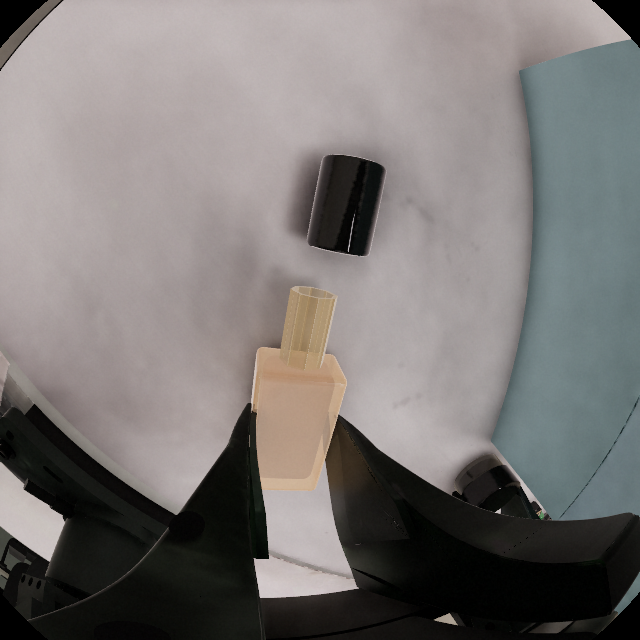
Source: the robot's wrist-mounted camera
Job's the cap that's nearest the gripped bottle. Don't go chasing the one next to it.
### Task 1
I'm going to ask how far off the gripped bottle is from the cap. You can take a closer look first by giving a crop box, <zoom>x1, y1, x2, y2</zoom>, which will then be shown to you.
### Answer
<zoom>170, 190, 410, 430</zoom>
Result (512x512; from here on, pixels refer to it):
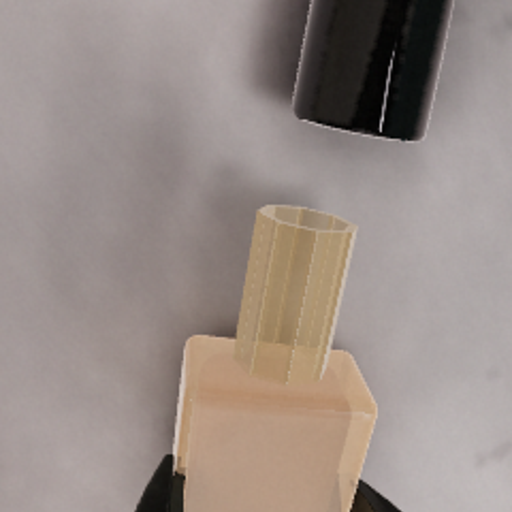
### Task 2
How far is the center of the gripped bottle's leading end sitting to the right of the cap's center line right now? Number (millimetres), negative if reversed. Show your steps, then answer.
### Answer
Leading end at (308, 218), cap at (357, 127)
Gap along the axis ≈ 15.9 mm
Pushed straight in, it lands at (326, 121)
Its miss has a component of 31.6 px to the left
Scale that way ≈ 6.41 px/mm
Offset = 31.6 / 6.41 = 4.9 mm
Answer: -4.9
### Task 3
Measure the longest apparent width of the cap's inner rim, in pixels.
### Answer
116 px
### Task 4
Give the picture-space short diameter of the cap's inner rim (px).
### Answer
12 px
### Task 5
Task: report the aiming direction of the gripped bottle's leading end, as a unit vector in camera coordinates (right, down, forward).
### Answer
[0.19, -0.93, -0.30]
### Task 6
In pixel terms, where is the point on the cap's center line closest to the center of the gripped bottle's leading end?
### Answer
(338, 223)
